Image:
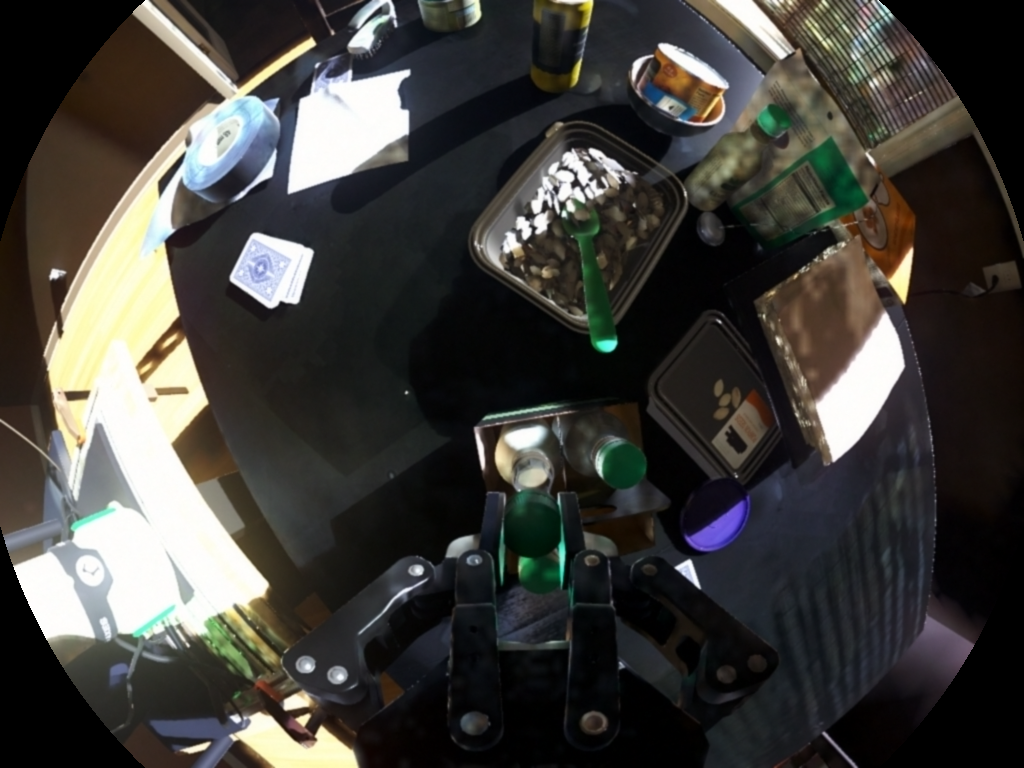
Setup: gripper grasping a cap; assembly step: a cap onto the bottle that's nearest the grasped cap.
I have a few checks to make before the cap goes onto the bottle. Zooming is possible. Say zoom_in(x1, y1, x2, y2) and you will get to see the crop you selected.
zoom_in(460, 440, 570, 550)
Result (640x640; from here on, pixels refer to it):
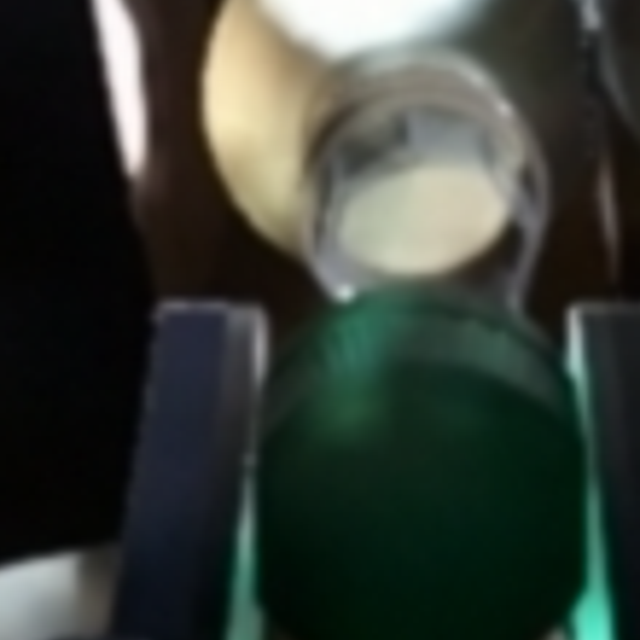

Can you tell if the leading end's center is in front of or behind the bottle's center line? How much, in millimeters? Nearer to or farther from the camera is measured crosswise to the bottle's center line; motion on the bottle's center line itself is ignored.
Behind, 3.4 mm

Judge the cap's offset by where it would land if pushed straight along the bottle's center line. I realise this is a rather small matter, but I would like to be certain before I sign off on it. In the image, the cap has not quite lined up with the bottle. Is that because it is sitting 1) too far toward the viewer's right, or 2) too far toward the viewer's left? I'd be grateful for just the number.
2

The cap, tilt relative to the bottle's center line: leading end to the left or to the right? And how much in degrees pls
Right, 2°
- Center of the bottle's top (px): [429, 252]
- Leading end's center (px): [416, 435]
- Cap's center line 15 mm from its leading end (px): [418, 522]
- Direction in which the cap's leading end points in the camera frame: [0.04, -0.06, 1.00]
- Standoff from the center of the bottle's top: 36.0 mm
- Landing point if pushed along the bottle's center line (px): [400, 291]
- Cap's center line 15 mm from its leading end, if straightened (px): [424, 514]
